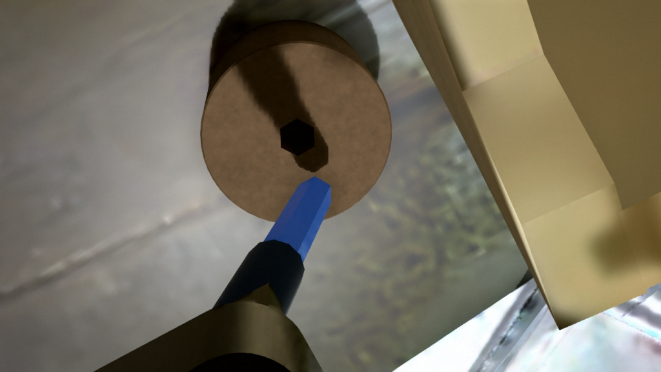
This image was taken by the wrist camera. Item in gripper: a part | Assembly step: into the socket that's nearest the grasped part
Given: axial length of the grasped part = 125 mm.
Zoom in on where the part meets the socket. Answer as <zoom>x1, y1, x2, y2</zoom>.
<zoom>230, 80, 400, 250</zoom>
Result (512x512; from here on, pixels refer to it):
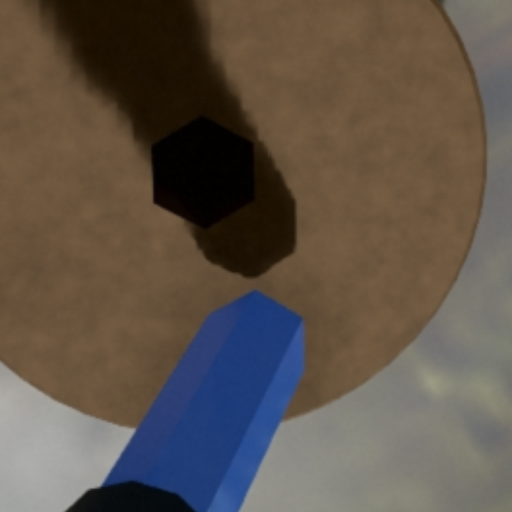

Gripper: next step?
Swing the part's back end 14° right and 5° to the far side, pivoting on its leading end. Shift the part 1.6 mm left and 11.0 mm to the near side. Then slide it straight in.

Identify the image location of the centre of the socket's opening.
(203, 173)

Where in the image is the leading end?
(256, 342)

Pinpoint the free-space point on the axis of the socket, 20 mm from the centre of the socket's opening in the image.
(217, 247)

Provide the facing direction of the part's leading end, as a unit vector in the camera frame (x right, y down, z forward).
[0.16, -0.32, 0.94]

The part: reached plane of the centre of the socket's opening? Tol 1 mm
No

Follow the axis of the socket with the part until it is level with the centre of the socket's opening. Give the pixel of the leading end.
(243, 283)

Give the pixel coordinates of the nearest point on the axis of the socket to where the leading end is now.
(213, 225)

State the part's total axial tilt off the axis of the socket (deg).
15
